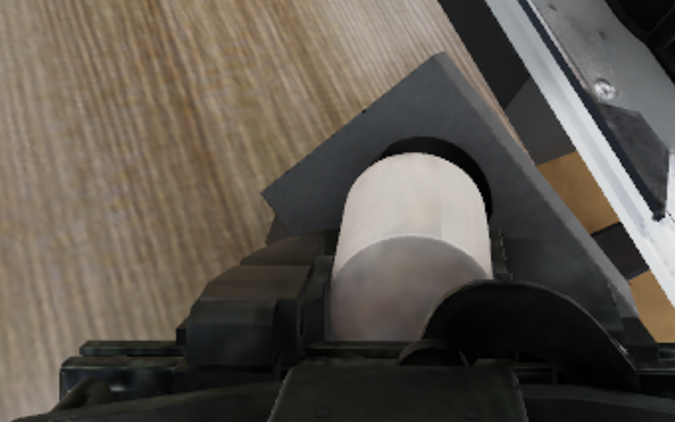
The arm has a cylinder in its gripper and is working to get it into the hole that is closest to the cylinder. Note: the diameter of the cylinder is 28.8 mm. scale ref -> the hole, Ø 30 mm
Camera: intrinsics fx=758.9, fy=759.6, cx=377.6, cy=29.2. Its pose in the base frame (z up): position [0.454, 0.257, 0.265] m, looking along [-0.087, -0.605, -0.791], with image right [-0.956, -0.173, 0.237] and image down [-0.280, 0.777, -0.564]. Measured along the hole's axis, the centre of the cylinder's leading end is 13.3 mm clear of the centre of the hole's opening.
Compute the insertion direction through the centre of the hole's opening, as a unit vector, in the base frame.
[-0.28, -0.64, -0.72]
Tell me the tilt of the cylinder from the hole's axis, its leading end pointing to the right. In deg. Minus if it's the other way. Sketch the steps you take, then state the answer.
Leading end at [414, 216]
30 mm back along its center line: [412, 308]
If it were straight, that would be at [386, 261]
The difference has a component of 25.2 px to the right
At about 5.91 px/mm, that's 25.2 / 5.91 = 4.3 mm
Its tail end leans asin(4.3 / 30) = 8° that way, so its leading end points to the left
Final answer: -8
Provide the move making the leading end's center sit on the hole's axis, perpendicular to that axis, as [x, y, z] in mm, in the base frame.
[-0.2, 0.5, -0.3]
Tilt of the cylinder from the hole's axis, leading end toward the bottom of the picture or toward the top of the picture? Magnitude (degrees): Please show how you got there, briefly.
Leading end at [414, 216]
30 mm back along its center line: [412, 308]
If it were straight, that would be at [386, 261]
The difference has a component of 48.5 px toward the bottom of the picture
At about 5.96 px/mm, that's 48.5 / 5.96 = 8.1 mm
Its tail end leans asin(8.1 / 30) = 16° that way, so its leading end points toward the top of the picture
Final answer: 16° up
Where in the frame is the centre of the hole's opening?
[424, 203]
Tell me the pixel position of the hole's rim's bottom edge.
[424, 270]
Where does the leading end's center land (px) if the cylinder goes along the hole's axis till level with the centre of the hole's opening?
[424, 201]
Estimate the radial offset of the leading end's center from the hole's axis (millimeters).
0.6
